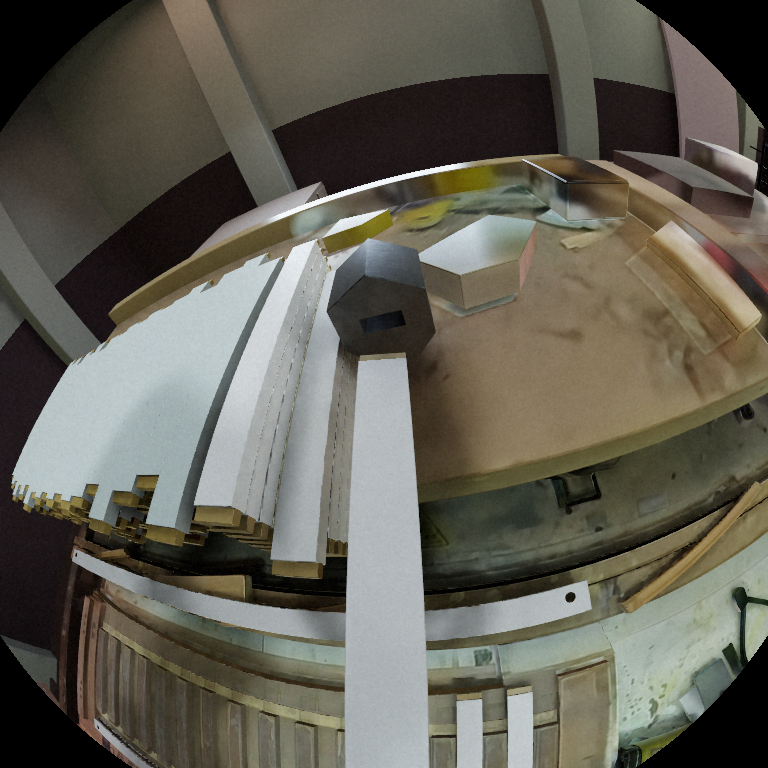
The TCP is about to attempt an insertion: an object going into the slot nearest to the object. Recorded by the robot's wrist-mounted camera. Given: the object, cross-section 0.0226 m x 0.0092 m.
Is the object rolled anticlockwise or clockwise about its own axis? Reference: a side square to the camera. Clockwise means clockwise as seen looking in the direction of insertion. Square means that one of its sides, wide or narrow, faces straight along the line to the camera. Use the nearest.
Anticlockwise

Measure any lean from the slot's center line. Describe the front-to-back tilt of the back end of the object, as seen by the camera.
Leaning toward the camera

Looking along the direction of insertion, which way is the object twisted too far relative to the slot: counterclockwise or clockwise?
clockwise

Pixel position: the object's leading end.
(382, 357)

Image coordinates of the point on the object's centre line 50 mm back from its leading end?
(383, 442)

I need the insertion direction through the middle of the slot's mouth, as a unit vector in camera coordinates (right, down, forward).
[-0.01, -0.76, 0.65]

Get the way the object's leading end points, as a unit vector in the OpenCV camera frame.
[-0.01, -0.72, 0.70]

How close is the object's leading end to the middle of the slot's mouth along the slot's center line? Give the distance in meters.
0.028 m

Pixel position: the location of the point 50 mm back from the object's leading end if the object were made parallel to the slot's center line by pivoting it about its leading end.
(383, 446)

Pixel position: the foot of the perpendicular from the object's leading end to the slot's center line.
(382, 356)
